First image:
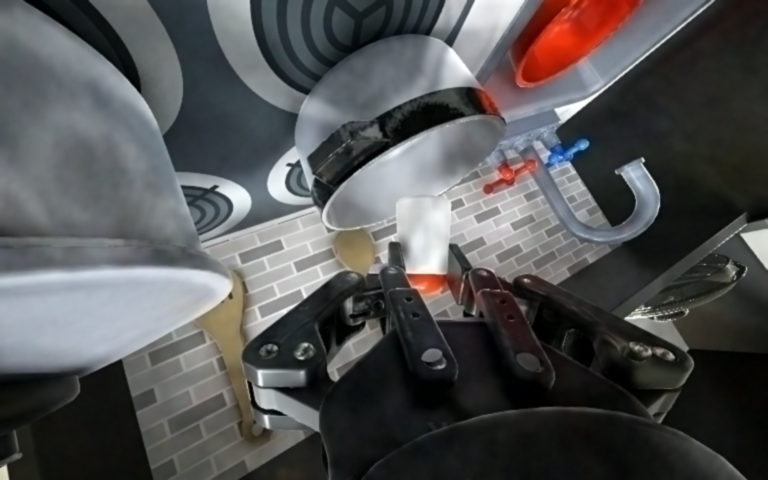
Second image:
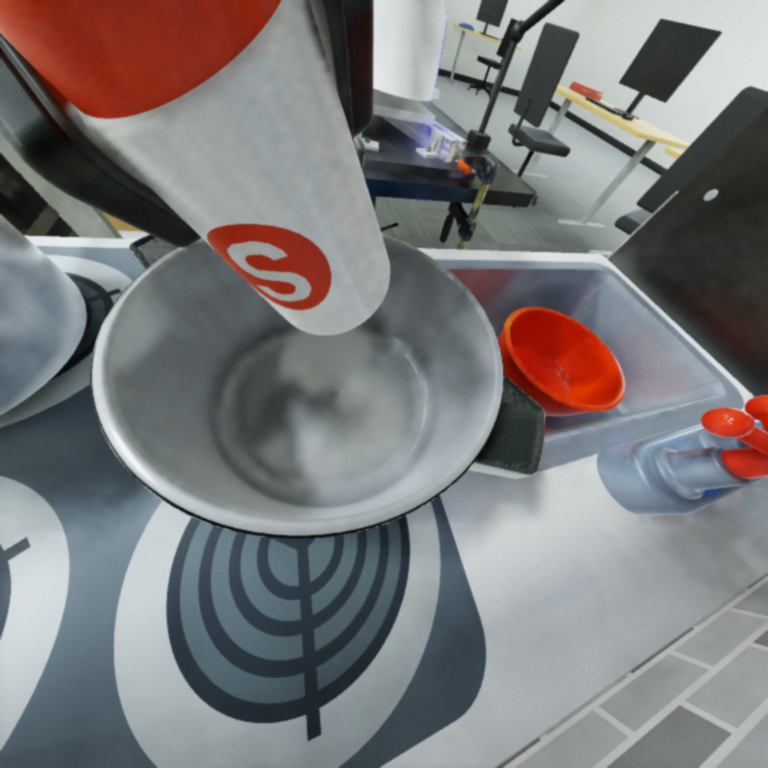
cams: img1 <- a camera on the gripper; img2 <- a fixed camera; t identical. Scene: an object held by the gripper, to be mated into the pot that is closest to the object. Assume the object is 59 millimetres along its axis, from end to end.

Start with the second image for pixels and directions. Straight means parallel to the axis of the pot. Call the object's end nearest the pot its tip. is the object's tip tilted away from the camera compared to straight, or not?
yes
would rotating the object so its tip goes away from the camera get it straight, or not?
no
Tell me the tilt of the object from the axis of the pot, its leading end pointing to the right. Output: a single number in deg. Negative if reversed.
+22
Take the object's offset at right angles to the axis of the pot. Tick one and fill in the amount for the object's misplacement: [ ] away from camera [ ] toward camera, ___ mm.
Away from camera, 1.6 mm
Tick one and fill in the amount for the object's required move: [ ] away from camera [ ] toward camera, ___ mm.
Toward camera, 1.6 mm
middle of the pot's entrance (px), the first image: (413, 185)
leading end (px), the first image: (423, 201)
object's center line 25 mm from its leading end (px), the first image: (422, 240)
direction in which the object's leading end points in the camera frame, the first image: [0.03, -0.99, 0.11]
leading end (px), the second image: (334, 284)
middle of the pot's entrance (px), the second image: (333, 318)
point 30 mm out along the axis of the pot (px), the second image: (332, 223)
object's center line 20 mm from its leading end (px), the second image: (298, 225)
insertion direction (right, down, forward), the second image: [-0.18, 0.49, 0.85]
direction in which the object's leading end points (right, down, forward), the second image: [0.18, 0.22, 0.96]
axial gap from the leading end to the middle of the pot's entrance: 12.6 mm
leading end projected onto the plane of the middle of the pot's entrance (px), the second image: (334, 315)
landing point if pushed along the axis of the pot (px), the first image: (414, 184)
